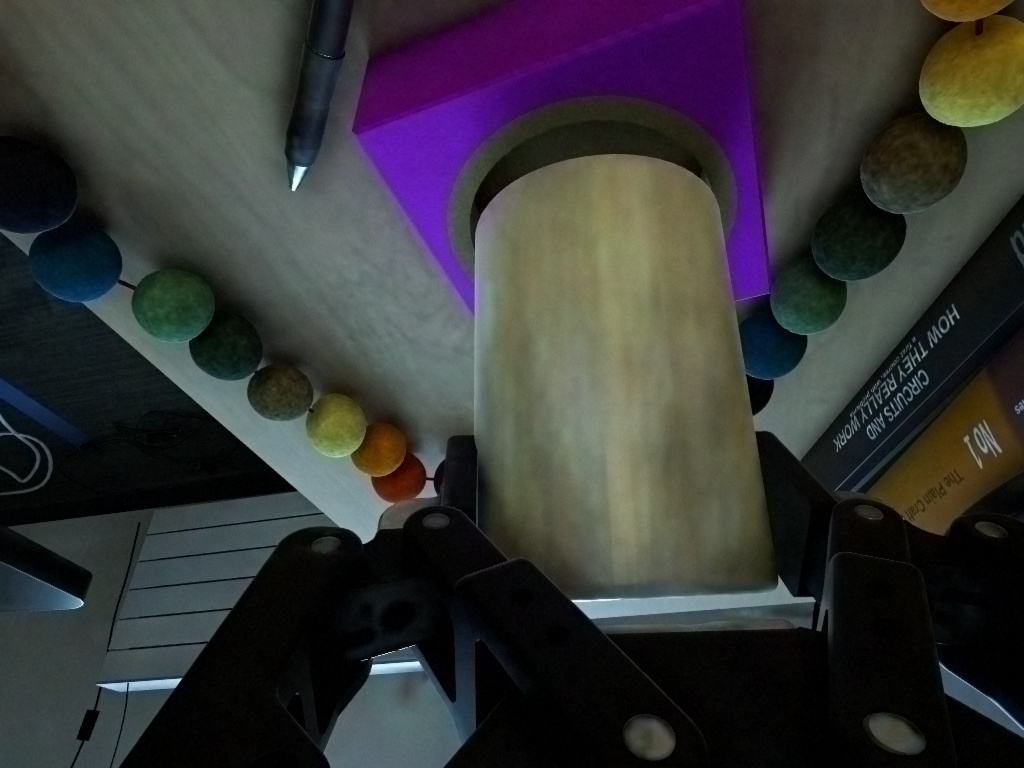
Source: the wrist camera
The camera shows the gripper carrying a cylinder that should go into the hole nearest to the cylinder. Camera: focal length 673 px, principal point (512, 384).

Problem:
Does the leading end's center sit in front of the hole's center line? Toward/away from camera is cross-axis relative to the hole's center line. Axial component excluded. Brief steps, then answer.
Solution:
Leading end at (594, 228), hole at (590, 228)
Gap along the axis ≈ 8.6 mm
Pushed straight in, it lands at (592, 207)
Its miss has a component of 20.8 px toward the viewer
Scale that way ≈ 2.79 px/mm
Offset = 20.8 / 2.79 = 7.5 mm
=> yes
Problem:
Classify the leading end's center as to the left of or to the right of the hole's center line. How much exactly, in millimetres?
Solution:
1.3 mm right
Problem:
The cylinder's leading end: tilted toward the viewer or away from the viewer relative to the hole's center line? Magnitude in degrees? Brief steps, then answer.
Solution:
If it were straight, the cylinder would be seen about 42° from end-on
It's seen about 58° from end-on
Its tail end leans 58 - 42 = 16° away from the viewer, so its leading end points toward the viewer
=> 16° toward
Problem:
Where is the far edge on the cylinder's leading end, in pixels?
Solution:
(600, 283)
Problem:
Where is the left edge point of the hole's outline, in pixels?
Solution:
(471, 244)
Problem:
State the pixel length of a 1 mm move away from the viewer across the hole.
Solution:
2.7
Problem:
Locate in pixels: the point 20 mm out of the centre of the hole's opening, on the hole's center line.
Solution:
(595, 280)
